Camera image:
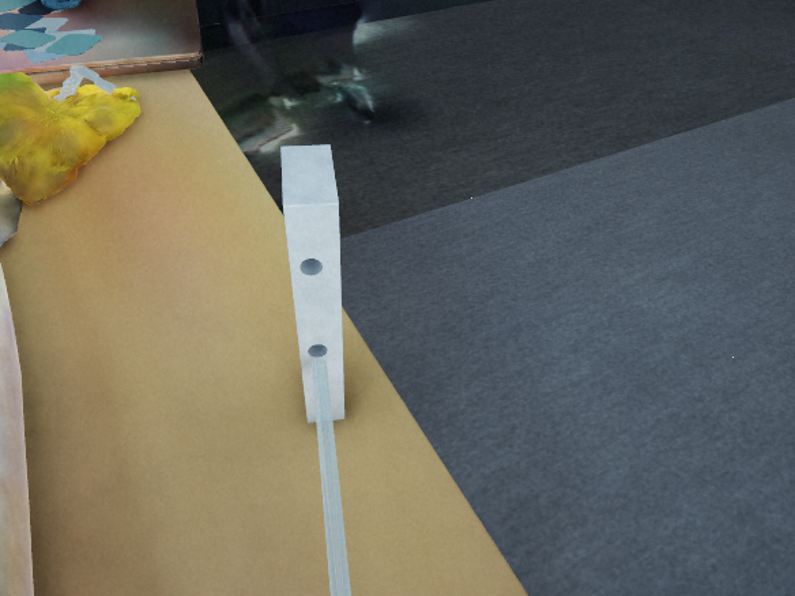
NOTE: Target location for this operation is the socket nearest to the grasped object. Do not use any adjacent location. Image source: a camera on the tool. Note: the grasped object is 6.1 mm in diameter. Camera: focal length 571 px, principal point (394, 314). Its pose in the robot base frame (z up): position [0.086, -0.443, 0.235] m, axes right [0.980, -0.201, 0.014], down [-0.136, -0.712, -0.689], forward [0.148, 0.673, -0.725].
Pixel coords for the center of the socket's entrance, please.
(317, 350)
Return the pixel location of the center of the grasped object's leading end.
(319, 363)
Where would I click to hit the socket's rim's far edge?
(318, 357)
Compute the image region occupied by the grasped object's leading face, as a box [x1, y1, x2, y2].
[311, 358, 326, 367]
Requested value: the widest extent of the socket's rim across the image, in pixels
20
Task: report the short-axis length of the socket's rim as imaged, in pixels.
13
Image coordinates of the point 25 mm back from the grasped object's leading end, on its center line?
(323, 412)
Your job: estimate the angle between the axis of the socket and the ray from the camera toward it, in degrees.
50
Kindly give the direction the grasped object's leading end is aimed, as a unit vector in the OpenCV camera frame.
[-0.16, -0.70, 0.69]
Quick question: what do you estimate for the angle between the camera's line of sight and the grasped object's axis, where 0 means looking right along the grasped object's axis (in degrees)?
50
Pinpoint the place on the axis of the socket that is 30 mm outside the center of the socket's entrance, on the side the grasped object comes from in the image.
(322, 411)
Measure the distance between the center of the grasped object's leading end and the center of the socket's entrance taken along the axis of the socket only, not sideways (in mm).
3.6
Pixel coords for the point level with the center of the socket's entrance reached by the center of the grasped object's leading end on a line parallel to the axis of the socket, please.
(318, 356)
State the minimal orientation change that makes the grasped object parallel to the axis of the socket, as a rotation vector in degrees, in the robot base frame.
[1, 0, -1]
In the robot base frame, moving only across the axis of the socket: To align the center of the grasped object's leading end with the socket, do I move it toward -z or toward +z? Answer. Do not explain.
+z
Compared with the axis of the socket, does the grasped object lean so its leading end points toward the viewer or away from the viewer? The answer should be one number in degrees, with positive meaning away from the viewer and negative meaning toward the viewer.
1
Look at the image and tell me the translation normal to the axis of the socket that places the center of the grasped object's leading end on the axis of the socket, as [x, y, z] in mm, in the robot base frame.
[-0.1, 0.0, 3.6]
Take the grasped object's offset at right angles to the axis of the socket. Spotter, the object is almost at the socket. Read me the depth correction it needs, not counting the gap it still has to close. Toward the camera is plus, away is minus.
+3.6 mm
